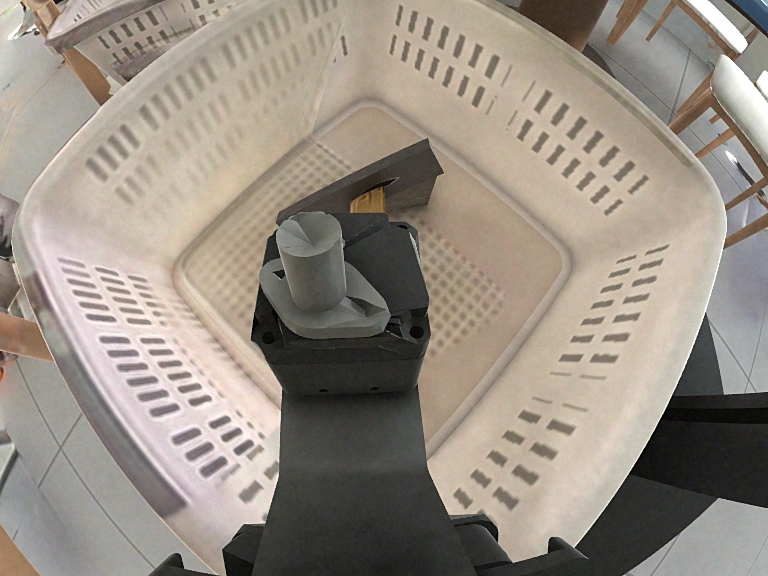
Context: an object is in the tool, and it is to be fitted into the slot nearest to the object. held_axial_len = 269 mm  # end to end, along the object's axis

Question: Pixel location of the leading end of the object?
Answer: (366, 194)

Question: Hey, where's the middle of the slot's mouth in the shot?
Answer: (378, 186)

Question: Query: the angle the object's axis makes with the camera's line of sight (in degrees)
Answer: 35°

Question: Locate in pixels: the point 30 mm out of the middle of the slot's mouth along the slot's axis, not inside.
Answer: (378, 209)

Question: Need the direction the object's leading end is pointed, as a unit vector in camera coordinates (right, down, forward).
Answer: [-0.03, -0.77, 0.64]

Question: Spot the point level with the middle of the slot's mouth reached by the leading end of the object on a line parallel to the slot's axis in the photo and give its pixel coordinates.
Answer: (367, 191)

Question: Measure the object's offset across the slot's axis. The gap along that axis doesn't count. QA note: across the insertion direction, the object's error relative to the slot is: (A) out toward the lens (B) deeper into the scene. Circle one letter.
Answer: B

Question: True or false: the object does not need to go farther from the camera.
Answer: True

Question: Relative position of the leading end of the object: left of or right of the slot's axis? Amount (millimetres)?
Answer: Left, 10 mm

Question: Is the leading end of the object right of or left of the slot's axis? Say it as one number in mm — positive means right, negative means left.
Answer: -10

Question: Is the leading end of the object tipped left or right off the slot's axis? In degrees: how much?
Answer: 0°

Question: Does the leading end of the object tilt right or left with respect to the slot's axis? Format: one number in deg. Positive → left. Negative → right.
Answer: 0

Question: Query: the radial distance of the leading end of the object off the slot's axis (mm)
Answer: 11 mm
